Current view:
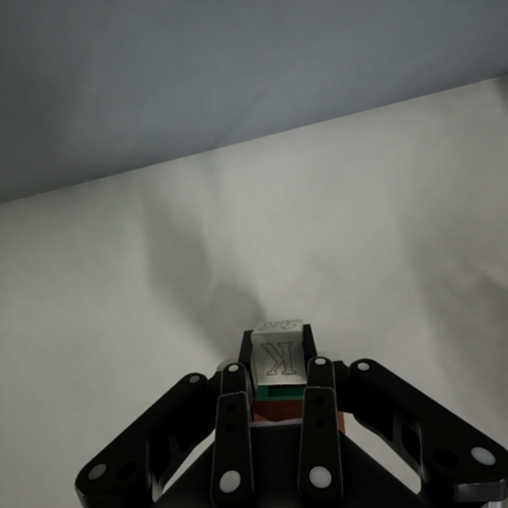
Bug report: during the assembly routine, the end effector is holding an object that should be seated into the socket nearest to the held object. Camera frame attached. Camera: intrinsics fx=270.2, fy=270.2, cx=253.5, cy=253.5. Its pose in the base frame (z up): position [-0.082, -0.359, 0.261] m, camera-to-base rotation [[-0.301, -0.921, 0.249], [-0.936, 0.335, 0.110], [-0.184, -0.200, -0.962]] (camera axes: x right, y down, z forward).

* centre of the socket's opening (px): (286, 379)
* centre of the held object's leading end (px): (284, 373)
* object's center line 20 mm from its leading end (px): (280, 341)
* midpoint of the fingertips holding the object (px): (278, 340)
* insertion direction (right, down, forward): [0.14, 0.97, 0.18]
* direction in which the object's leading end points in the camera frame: [0.13, 0.99, -0.02]
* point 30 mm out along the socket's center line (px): (280, 339)
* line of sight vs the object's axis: 67°
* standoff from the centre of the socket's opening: 12 mm
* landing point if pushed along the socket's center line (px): (286, 390)
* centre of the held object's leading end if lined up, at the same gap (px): (283, 363)
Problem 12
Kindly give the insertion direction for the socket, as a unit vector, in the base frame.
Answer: [-0.89, 0.21, -0.39]
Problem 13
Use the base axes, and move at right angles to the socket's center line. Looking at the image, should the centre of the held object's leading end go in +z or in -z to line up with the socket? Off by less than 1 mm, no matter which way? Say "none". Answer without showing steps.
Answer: -z
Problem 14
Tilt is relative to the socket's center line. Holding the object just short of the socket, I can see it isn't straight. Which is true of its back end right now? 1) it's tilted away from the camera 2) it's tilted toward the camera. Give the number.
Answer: 1
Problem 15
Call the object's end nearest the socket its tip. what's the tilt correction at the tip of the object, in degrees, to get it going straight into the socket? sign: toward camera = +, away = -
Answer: -12°
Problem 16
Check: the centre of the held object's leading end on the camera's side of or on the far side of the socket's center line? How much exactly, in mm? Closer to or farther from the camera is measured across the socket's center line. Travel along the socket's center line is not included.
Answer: camera's side, 10 mm
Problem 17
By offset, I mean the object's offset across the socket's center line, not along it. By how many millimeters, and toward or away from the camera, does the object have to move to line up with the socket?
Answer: 10 mm away from the camera.
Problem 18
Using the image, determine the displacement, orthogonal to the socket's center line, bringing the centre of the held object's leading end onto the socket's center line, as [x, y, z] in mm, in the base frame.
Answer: [4.1, -0.2, -9.5]
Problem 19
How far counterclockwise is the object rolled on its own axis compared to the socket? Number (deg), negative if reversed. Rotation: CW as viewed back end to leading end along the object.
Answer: -3
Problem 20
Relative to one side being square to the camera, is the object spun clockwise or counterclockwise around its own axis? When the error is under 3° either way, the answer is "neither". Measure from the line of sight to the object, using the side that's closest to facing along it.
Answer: clockwise
